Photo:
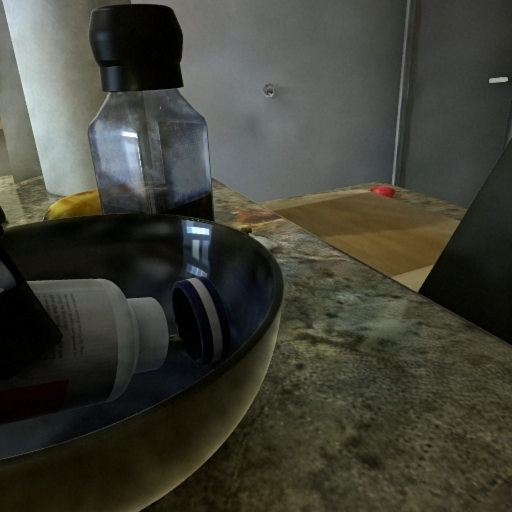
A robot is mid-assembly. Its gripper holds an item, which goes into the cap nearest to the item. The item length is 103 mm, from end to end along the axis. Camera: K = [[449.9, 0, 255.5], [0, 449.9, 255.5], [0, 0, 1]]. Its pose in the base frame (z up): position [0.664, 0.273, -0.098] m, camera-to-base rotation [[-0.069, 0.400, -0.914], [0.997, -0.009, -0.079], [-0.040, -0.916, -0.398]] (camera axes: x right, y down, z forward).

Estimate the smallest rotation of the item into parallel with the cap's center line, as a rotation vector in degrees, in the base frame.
[14, 9, -9]
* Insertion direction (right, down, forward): [0.87, -0.23, 0.43]
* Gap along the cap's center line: 15.9 mm
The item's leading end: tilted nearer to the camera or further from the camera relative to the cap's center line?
Further
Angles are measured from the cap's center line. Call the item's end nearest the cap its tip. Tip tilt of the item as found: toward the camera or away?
As found, the tip is tilted 16.2° away from the camera.
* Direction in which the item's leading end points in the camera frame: [0.77, -0.01, 0.64]
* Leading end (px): (150, 333)
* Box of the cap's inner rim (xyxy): [172, 287, 201, 362]
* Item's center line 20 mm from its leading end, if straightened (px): (104, 347)
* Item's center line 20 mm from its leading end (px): (106, 338)
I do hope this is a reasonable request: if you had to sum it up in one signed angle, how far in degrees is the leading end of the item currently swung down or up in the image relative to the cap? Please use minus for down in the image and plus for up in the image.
-9.2°
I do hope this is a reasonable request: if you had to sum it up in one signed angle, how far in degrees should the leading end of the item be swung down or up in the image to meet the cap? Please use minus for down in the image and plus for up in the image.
+9.2°
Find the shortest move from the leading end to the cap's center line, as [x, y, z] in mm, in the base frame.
[1.5, 1.0, -0.1]
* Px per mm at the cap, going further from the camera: 0.6
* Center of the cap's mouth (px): (186, 324)
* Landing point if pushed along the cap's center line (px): (184, 322)
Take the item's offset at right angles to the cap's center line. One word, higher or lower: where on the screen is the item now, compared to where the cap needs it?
higher
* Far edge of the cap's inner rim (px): (177, 327)
